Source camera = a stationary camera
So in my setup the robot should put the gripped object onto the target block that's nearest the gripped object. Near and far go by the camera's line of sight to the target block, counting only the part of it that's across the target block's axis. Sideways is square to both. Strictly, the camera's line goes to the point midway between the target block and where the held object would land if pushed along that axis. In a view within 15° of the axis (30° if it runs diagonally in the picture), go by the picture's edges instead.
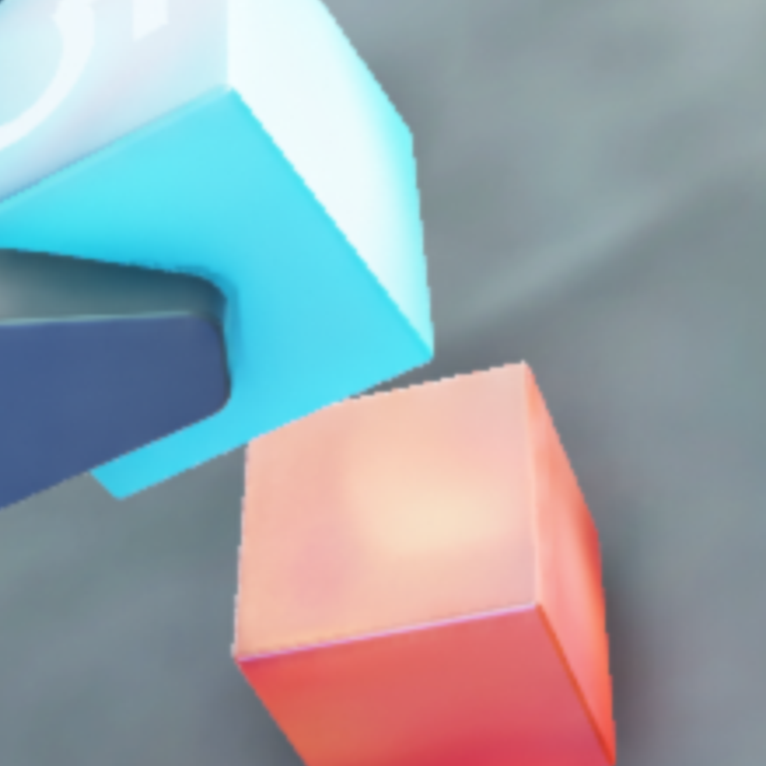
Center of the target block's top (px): (382, 504)
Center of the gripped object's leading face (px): (270, 312)
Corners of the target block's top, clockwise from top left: (245, 416), (528, 356), (542, 606), (228, 661)
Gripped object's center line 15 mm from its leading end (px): (172, 192)
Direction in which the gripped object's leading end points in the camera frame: [0.51, 0.61, 0.61]
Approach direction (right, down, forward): [0.34, 0.61, 0.71]
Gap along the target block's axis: 30.0 mm
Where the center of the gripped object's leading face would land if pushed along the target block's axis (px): (381, 518)
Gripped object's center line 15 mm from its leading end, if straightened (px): (203, 188)

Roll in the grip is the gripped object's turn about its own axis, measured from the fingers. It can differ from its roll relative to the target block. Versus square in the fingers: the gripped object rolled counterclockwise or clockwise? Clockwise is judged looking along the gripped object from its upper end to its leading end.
Counterclockwise

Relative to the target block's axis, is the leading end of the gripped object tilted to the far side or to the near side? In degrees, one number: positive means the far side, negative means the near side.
-7

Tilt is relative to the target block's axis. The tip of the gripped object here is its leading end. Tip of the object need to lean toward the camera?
No

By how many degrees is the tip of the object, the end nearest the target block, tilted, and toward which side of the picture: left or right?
9° to the right

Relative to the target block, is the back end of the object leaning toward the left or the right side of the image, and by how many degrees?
Toward the left side, 9 degrees

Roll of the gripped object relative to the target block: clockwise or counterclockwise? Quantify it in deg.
5° counterclockwise

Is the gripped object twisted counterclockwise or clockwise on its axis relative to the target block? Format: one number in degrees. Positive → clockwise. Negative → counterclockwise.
-5

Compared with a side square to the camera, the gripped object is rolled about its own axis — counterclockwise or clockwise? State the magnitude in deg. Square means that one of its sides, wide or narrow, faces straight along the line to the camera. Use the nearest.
24° clockwise

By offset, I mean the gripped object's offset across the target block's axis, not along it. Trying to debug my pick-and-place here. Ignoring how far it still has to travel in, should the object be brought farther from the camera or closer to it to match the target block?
Farther
